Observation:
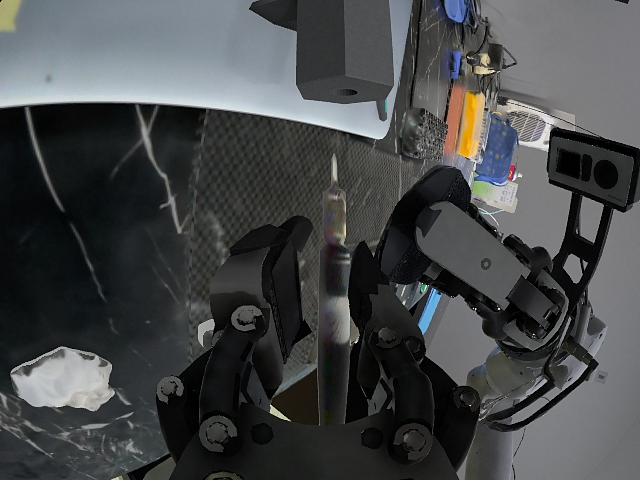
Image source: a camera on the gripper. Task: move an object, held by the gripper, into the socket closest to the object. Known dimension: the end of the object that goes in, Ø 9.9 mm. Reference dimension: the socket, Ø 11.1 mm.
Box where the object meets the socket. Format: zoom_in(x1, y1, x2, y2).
zoom_in(250, 50, 440, 240)
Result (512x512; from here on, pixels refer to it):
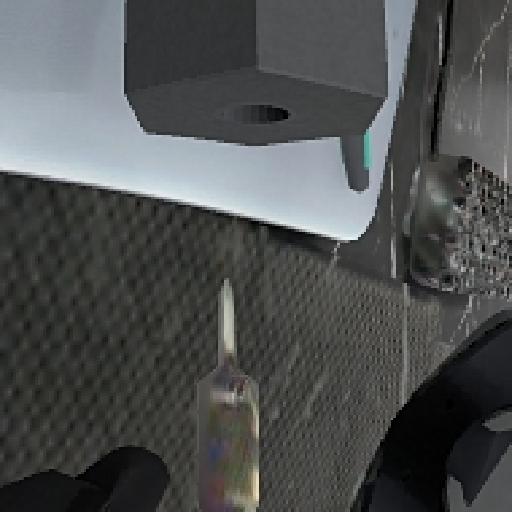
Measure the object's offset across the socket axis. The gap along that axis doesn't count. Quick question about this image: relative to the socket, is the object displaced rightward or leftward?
It's displaced leftward.
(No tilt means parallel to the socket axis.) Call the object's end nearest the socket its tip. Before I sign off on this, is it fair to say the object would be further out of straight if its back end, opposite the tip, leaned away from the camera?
No
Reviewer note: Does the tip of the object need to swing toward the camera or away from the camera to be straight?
The tip needs to swing 17° toward the camera.
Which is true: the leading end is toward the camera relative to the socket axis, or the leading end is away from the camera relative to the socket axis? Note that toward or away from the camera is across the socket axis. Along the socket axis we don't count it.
away
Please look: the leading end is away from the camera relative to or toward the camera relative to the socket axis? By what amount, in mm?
5 mm away
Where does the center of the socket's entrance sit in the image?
(255, 114)
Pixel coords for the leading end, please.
(226, 276)
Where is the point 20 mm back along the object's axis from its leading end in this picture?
(227, 392)
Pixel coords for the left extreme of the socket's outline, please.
(221, 114)
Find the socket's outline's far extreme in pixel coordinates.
(255, 123)
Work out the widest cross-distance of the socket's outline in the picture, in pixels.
69
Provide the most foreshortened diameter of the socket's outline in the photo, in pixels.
18
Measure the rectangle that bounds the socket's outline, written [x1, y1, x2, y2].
[221, 105, 290, 123]
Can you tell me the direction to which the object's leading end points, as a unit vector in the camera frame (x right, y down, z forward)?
[0.00, -1.00, 0.07]
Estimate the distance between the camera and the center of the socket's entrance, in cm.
13.3 cm
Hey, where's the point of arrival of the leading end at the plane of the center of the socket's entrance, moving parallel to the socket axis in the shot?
(226, 122)
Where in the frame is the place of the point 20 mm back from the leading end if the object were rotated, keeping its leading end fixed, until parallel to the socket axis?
(226, 394)
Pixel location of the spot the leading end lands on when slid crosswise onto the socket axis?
(256, 274)
